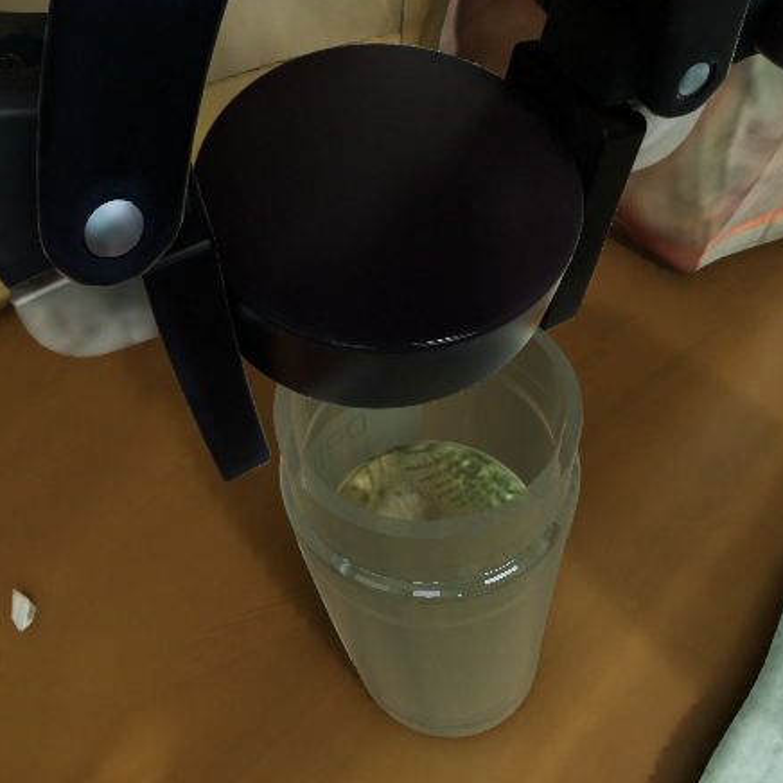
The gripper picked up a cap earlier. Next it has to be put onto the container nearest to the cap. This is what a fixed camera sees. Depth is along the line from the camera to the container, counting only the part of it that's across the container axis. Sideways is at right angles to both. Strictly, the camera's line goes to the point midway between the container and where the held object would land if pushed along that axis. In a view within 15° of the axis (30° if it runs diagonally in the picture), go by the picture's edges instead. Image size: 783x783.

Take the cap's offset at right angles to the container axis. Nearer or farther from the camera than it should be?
farther
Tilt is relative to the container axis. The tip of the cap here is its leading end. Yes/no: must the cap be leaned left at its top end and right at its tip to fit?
yes
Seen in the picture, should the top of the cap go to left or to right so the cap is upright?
left
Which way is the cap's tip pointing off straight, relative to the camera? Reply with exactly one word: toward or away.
away
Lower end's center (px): (381, 236)
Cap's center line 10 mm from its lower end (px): (390, 177)
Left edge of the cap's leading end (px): (204, 228)
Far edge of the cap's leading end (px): (398, 113)
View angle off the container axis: 41°
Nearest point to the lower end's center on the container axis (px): (429, 310)
